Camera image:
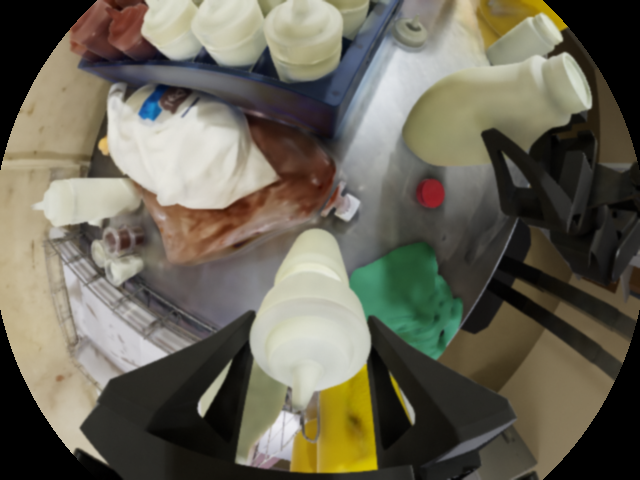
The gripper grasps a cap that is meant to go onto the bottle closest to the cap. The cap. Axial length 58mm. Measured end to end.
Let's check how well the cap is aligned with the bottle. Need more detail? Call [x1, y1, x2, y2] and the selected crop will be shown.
[180, 110, 480, 410]
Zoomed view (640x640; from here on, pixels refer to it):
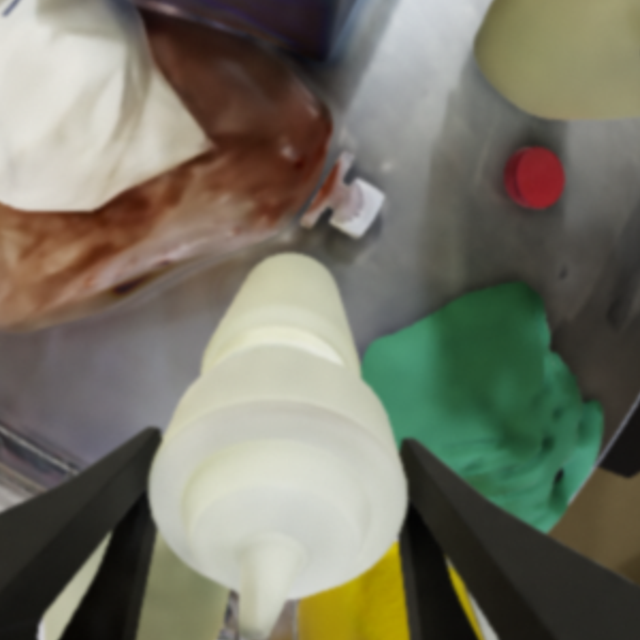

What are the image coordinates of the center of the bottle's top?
[276, 418]

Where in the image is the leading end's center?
[280, 452]

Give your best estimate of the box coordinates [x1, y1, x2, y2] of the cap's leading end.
[171, 348, 391, 534]

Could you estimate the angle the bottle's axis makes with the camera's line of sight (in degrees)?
28 deg

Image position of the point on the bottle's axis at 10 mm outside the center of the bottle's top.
[274, 434]

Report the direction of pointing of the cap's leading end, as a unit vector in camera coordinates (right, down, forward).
[0.00, -0.20, 0.98]

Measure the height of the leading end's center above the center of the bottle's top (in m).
0.0317 m

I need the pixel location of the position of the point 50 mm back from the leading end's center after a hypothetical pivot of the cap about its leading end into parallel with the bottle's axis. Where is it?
[266, 614]

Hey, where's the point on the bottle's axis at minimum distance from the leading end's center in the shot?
[269, 476]

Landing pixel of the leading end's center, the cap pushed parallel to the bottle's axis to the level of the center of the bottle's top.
[285, 397]

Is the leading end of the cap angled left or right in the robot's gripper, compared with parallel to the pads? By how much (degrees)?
0 deg

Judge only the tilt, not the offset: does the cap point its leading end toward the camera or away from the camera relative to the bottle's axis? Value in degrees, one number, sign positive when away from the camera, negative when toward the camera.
0

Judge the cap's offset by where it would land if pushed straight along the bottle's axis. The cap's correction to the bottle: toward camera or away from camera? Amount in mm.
Away from camera, 7.5 mm.

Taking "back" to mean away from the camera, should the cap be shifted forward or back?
back
